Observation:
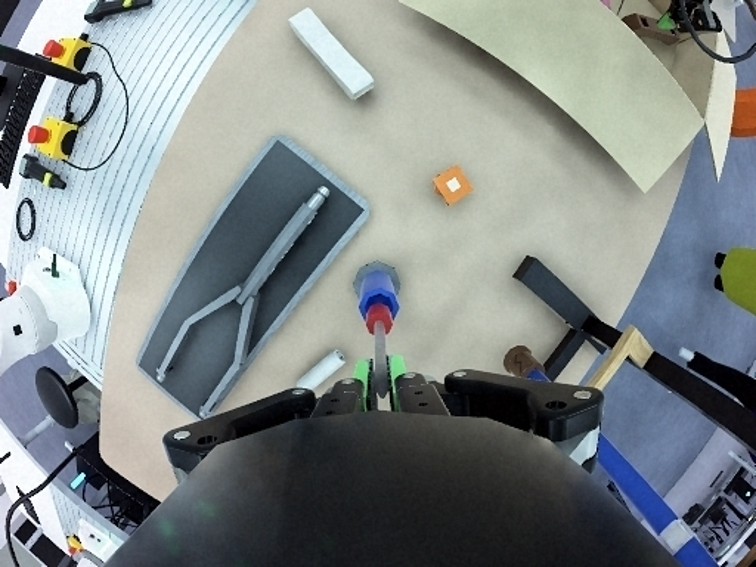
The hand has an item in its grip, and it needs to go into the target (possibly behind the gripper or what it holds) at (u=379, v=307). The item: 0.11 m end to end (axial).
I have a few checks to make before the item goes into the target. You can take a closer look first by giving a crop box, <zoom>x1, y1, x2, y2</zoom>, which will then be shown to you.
<zoom>310, 270, 460, 420</zoom>
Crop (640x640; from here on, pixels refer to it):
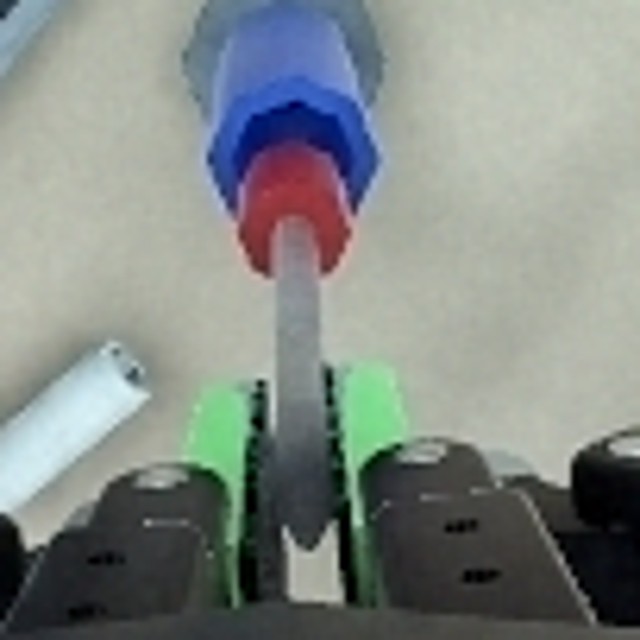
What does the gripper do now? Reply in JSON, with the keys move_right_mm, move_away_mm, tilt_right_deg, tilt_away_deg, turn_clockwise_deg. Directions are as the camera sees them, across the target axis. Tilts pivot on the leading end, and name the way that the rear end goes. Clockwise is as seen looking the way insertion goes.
{"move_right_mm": 0.6, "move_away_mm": -4.1, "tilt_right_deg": 1, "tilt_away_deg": -2, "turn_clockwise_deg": 0}
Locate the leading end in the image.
(292, 190)
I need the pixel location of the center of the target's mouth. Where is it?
(293, 160)
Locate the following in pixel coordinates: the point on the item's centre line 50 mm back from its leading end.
(297, 308)
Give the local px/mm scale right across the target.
5.4
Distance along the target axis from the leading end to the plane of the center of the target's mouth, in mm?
Hard to tell from this far: probably 2 to 28 mm. A closer look would settle it.
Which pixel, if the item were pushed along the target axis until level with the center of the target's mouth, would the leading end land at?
(291, 182)
